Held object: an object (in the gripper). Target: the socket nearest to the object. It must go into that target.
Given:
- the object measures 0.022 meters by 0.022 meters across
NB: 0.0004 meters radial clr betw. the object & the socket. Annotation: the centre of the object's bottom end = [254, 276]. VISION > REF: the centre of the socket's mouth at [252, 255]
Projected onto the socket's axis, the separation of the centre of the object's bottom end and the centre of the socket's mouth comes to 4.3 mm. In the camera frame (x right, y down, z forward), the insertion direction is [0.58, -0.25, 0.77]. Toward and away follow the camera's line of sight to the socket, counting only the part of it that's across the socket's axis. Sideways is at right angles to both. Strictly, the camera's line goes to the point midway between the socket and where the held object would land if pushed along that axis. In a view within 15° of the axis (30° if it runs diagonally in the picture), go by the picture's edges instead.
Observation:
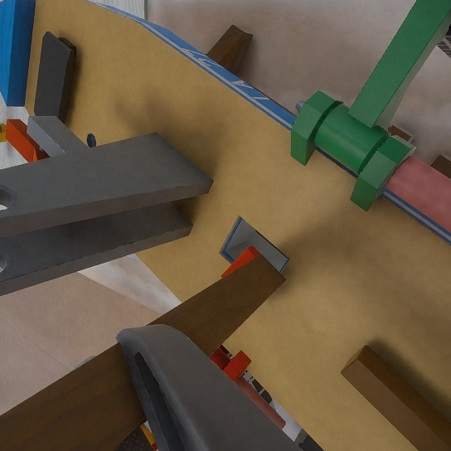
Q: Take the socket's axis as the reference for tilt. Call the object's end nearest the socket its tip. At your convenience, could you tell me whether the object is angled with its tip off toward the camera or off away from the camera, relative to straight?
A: Away
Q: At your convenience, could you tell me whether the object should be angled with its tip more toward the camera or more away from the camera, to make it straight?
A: Toward
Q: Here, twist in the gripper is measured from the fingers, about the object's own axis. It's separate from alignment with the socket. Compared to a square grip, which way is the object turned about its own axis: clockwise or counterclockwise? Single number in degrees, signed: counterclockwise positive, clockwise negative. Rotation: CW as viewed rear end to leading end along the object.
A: -7
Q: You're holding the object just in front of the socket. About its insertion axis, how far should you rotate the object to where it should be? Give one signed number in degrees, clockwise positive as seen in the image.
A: -8°
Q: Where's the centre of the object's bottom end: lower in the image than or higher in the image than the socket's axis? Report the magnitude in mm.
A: lower, 9 mm
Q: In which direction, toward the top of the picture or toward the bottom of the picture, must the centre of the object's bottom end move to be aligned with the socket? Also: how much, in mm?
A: up, 9 mm
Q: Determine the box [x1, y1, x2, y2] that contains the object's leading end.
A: [224, 243, 287, 307]
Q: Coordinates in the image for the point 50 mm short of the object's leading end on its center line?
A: [205, 313]
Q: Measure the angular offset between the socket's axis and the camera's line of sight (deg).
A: 38°
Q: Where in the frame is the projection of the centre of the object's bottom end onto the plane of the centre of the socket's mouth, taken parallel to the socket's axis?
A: [259, 273]
